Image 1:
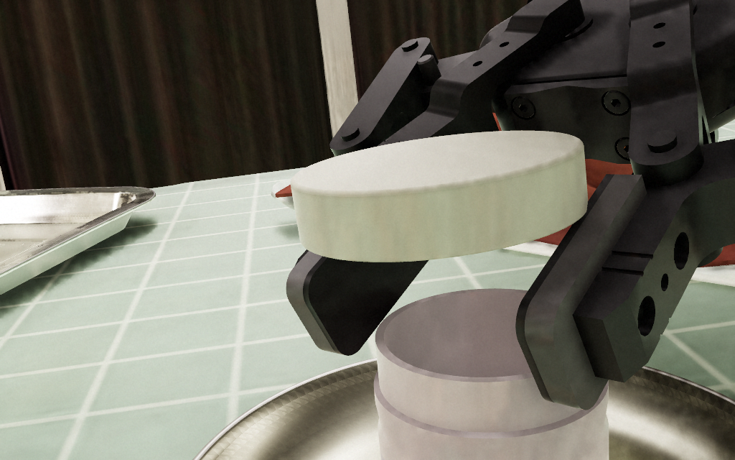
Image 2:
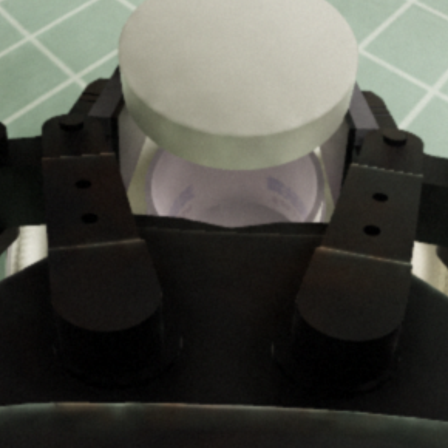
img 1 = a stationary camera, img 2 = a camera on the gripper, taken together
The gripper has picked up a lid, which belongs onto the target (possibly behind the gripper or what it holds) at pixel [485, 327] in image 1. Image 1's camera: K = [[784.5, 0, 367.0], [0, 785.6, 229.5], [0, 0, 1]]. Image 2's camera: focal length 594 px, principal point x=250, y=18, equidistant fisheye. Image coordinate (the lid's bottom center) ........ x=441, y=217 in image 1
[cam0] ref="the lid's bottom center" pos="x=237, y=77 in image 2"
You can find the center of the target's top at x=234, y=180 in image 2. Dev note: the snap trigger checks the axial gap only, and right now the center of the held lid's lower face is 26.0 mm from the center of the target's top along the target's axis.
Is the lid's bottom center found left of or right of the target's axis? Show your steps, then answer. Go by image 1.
Bottom at x=441, y=217, target at x=485, y=327
Gap along the axis ≈ 26.0 mm
Pushed straight on, it lands at x=451, y=346
Its miss has a component of 35.8 px left
Scale that way ≈ 5.07 px/mm
Offset = 35.8 / 5.07 = 7.1 mm
Final answer: left

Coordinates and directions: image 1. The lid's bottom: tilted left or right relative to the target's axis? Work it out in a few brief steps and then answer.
Bottom at x=441, y=217
10 mm back along its center line: x=434, y=164
If it were straight, that would be at x=436, y=165
The difference has a component of 2.4 px left
At about 5.52 px/mm, that's 2.4 / 5.52 = 0.4 mm
Its top leans asin(0.4 / 10) = 2° that way, so its bottom points right
Final answer: right

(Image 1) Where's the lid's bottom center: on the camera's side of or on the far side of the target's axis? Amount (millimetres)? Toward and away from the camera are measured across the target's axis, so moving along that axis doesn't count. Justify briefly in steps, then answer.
Image 1: bottom at x=441, y=217, target at x=485, y=327
Image 2: bottom at x=237, y=77, target at x=234, y=180
Let g be the gap along the axis, d the offset away from image 1's camera, and s the offset to the right in image 1
s ≈ -7.1 mm
In image 1 it looks 20.5 mm out along the axis: 0.91 g + 0.41 d + 0.01 s = 20.5
In image 2 it looks 23.5 mm out along the axis: 0.58 g - 0.69 d - 0.44 s = 23.5
Solving: g = 26.0 mm, d = -7.6 mm
Final answer: camera's side, 7.6 mm

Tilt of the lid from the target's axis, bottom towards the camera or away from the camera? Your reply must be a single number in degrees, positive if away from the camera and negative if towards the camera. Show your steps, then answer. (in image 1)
If it were straight, the lid would be seen about 74° from end-on
It's seen about 76° from end-on
Its top leans 76 - 74 = 2° away from the camera, so its bottom points towards the camera
Final answer: -2
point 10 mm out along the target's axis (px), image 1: x=482, y=281
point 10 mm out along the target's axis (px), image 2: x=232, y=156
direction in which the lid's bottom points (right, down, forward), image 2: [-0.05, 0.77, 0.63]
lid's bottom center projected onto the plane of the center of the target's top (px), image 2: x=239, y=148
